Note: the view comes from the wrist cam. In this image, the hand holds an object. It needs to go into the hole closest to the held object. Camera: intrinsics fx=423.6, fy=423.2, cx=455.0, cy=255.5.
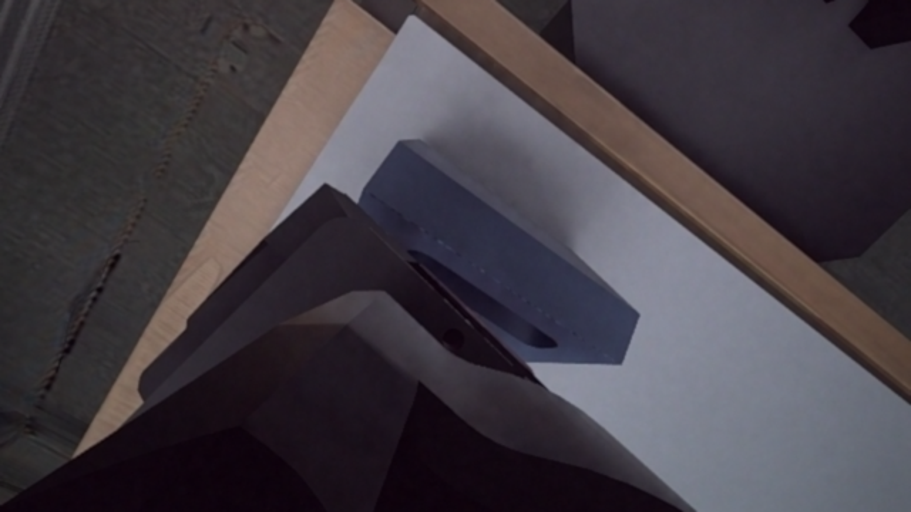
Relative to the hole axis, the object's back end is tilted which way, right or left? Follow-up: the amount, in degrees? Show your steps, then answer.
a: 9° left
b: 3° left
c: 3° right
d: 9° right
Leading end at [470, 319]
10 mm back along its center line: [457, 336]
If it were straight, that would be at [459, 339]
The difference has a component of 3.8 px left
At about 2.37 px/mm, that's 3.8 / 2.37 = 1.6 mm
Its back end leans asin(1.6 / 10) = 9° that way, so its leading end points right
Answer: a
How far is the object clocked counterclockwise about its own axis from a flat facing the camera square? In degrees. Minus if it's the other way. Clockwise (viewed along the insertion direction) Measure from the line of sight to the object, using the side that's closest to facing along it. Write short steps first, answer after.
Across its leading end, its midline runs from [412, 264] to [527, 373]
Square to the camera, that would run from [409, 269] to [535, 370]
So it's rolled about 12° clockwise
Answer: -12
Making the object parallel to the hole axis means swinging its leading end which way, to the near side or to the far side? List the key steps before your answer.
If it were straight, the object would be seen about 75° from end-on
It's seen about 68° from end-on
Its back end leans 75 - 68 = 7° to the near side, so its leading end points to the far side
Answer: near side
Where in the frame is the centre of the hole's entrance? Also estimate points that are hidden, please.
[478, 302]
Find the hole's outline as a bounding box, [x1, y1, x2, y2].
[401, 249, 557, 348]
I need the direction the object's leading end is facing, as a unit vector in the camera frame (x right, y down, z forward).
[0.59, -0.66, 0.46]
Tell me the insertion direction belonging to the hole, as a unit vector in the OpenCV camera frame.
[0.47, -0.80, 0.36]
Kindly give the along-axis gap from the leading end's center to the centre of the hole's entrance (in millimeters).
8.5 mm
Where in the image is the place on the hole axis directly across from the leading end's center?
[470, 318]
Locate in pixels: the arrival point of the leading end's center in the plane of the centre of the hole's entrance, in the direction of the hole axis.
[479, 302]
